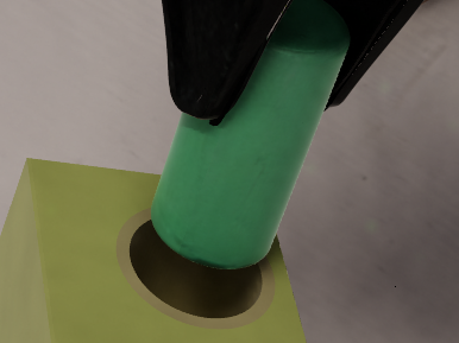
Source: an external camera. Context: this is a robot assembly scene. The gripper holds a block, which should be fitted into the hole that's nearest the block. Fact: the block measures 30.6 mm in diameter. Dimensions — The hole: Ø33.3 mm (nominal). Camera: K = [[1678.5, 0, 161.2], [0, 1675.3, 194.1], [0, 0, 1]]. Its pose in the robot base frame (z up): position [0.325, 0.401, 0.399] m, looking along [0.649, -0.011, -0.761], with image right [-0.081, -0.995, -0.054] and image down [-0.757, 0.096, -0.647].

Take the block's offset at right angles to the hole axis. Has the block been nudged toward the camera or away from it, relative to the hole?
Away from it
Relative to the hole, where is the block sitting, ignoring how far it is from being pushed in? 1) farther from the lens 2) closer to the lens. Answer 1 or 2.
1
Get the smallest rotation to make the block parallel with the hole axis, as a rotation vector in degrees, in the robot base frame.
[2, -4, -2]
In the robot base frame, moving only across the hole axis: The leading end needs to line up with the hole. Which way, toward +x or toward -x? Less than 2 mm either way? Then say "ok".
-x
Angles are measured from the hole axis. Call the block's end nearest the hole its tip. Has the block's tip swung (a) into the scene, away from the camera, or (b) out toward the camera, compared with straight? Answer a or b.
b
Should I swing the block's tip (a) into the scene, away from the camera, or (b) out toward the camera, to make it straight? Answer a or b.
a
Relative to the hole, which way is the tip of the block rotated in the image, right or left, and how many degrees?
Right, 3.8 degrees
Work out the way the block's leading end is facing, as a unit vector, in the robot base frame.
[-0.18, 0.32, -0.93]
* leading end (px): (209, 229)
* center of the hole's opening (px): (196, 265)
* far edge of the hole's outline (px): (215, 223)
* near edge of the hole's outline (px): (176, 309)
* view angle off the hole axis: 48.6 deg
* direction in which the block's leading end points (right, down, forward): [-0.25, 0.77, 0.59]
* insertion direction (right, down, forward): [-0.30, 0.71, 0.64]
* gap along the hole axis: 1.8 mm
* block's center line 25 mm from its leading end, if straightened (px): (244, 154)
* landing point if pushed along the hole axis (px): (207, 234)
